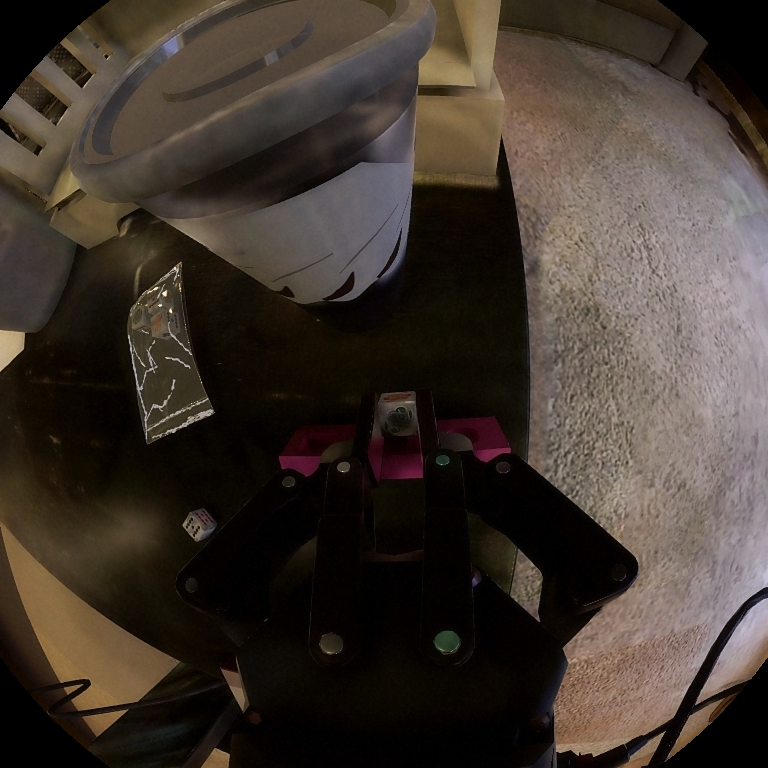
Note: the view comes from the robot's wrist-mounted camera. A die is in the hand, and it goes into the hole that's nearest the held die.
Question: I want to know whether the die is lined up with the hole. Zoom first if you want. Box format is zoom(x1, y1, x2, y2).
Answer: zoom(350, 350, 460, 460)
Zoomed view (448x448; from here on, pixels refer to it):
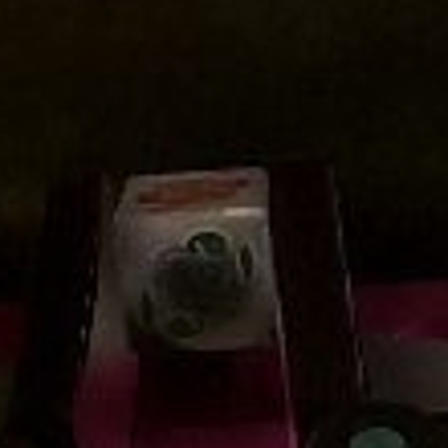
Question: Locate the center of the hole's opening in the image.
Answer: [158, 365]
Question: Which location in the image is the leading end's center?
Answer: [206, 324]
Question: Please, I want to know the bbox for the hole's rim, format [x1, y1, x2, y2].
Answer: [75, 326, 234, 407]
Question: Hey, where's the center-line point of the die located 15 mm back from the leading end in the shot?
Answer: [194, 193]
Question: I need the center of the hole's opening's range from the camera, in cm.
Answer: 15.5 cm
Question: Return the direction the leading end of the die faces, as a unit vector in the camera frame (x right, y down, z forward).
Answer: [0.10, 0.96, 0.25]
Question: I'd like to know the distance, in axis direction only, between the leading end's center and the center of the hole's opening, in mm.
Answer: 8.5 mm
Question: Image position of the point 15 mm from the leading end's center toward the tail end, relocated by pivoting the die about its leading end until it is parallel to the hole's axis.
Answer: [196, 197]
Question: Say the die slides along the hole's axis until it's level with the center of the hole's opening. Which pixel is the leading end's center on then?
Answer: [211, 390]
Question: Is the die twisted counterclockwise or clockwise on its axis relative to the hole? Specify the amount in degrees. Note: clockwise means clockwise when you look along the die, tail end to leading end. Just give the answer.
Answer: 0°
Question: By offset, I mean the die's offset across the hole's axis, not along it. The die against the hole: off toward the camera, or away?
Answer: toward the camera
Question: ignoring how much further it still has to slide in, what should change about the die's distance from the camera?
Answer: make it farther
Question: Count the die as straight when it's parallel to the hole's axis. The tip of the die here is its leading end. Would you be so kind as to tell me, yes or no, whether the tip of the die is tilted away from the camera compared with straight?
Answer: No
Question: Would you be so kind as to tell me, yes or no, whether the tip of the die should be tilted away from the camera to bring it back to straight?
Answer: Yes
